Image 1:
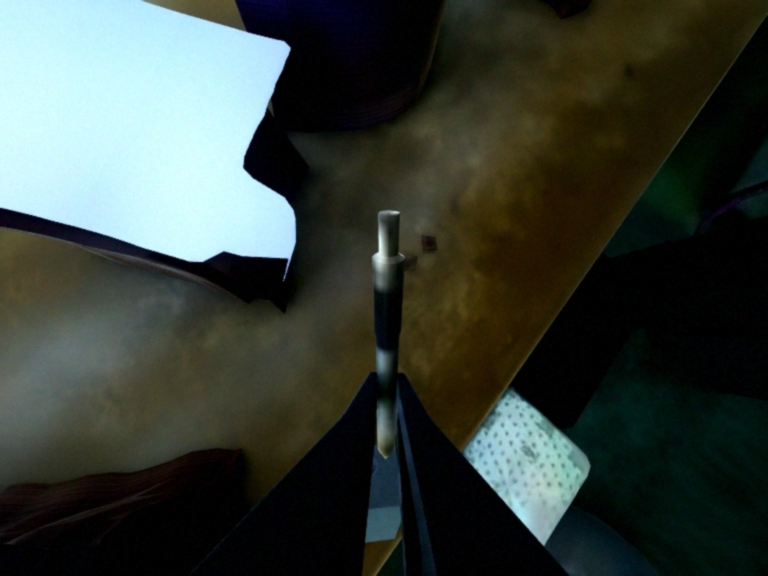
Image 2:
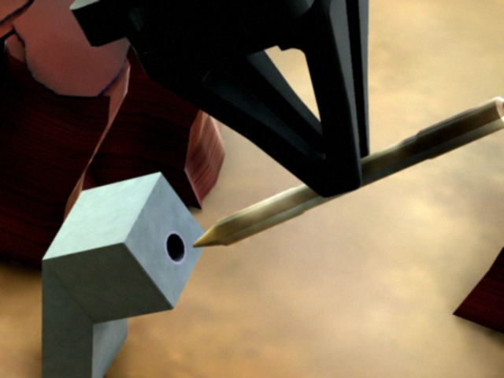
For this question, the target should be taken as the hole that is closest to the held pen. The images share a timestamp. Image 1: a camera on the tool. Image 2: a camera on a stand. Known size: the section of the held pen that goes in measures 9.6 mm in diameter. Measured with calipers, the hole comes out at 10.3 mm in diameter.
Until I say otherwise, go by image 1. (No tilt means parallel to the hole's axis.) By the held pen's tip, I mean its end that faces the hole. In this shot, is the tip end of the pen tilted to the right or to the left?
It's tilted to the right.

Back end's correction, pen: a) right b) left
a

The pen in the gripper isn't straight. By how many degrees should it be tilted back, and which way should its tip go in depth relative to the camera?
8.2°, tip toward the camera

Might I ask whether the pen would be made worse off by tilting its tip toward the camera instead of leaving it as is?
No

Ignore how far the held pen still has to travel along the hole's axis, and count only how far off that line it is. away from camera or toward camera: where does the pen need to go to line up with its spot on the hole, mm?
away from camera, 1.9 mm

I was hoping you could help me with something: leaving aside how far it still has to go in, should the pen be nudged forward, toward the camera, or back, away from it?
back

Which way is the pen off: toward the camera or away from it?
Toward the camera, 1.9 mm.

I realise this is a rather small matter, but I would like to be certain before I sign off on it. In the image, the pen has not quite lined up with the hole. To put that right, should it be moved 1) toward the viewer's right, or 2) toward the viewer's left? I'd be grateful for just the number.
2
